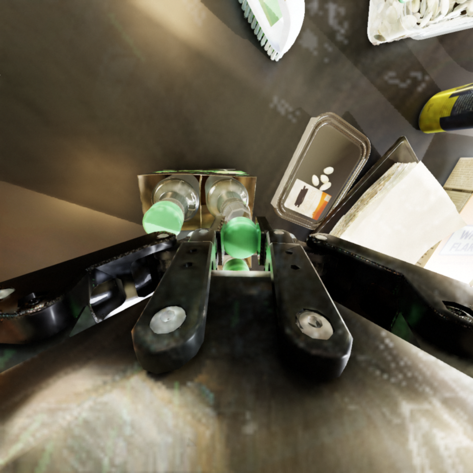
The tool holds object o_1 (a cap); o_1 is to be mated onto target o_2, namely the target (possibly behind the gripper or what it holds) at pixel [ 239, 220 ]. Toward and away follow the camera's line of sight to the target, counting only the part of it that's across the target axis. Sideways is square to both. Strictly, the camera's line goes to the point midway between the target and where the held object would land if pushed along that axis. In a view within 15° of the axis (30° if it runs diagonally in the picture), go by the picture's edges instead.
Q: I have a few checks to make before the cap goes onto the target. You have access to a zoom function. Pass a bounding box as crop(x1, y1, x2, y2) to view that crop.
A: crop(200, 170, 300, 270)
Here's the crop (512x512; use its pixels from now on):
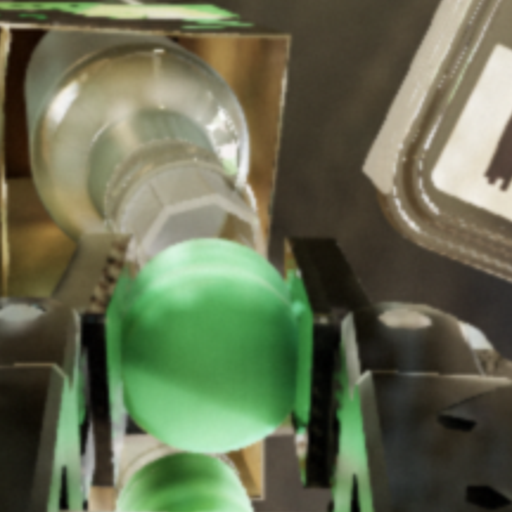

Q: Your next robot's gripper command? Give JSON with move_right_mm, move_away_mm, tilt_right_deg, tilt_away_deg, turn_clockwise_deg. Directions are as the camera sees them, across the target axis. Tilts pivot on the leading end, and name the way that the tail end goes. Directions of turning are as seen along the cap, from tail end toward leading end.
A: {"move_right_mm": 3.7, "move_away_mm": -6.7, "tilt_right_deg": 8, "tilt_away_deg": 9, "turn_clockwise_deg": 0}
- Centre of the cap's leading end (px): (208,320)
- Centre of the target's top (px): (203,259)
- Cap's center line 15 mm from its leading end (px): (209,359)
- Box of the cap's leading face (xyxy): [122, 237, 294, 398]
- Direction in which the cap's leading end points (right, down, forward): [0.01, -0.36, 0.93]
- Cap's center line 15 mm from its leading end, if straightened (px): (231,366)
